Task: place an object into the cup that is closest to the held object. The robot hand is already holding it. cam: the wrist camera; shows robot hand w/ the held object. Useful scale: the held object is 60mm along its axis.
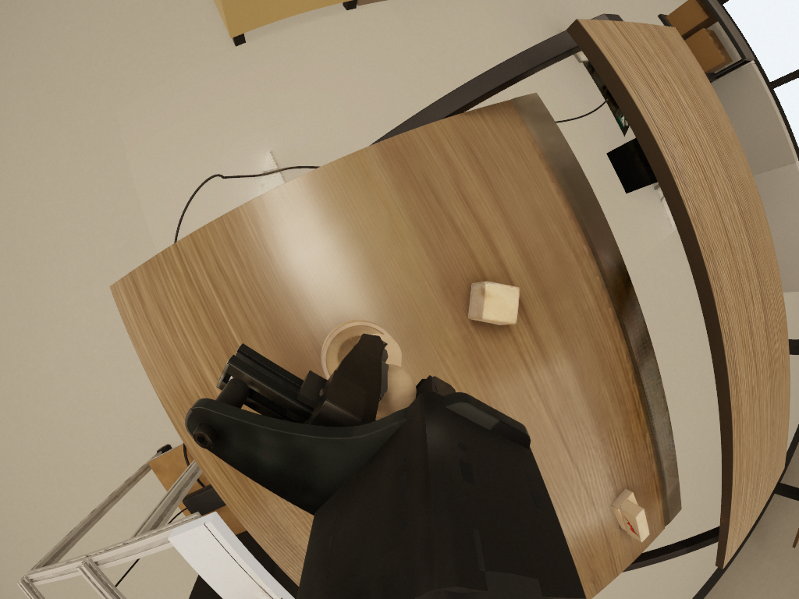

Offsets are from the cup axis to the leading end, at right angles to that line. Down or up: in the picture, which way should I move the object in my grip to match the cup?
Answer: down

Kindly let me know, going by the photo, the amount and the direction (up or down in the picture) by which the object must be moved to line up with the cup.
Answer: Down, 6 mm

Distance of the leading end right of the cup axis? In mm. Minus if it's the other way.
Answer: 4

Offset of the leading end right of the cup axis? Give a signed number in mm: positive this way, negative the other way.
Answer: 4

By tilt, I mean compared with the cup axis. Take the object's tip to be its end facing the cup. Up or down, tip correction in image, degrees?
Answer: Down 7°

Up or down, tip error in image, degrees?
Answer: Up 7°

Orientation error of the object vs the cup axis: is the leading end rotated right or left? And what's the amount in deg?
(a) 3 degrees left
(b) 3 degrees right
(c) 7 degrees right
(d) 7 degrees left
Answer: b

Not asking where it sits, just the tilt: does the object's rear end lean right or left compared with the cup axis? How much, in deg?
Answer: left, 3 degrees

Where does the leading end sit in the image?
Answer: (377, 357)

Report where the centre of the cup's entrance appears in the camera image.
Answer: (360, 360)

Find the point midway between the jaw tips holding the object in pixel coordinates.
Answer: (391, 377)

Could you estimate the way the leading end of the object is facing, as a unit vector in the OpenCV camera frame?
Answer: [-0.15, -0.09, 0.98]

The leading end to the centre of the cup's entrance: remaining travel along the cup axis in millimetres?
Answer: Can't tell exactly from nearly end-on: roughly 28 to 50 mm. A look from the side would help.

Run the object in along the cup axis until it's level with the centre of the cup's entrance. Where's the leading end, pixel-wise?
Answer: (368, 350)
